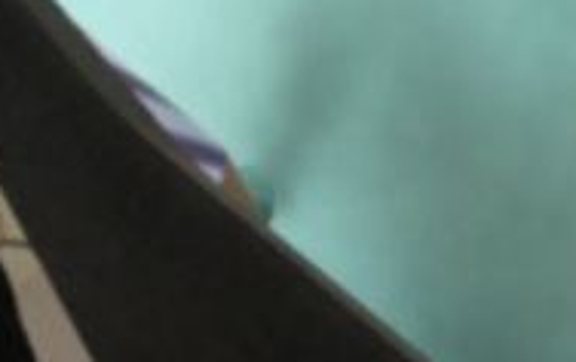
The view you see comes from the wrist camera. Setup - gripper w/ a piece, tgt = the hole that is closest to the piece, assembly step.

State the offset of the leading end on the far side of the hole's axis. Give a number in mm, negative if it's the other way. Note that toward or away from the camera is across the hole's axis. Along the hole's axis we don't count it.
-4.4
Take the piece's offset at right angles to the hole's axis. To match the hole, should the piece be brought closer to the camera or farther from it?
Farther
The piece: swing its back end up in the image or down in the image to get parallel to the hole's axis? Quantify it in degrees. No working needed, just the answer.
Down, 12°
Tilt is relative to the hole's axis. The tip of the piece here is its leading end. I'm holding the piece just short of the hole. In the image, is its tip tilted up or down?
Down
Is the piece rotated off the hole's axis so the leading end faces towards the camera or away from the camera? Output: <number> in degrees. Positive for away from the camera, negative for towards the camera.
2
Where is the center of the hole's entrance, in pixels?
(239, 207)
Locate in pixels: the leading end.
(247, 217)
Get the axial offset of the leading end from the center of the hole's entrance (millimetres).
2.9 mm
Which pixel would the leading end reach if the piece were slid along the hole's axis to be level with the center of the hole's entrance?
(269, 226)
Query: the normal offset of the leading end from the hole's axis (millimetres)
4.5 mm
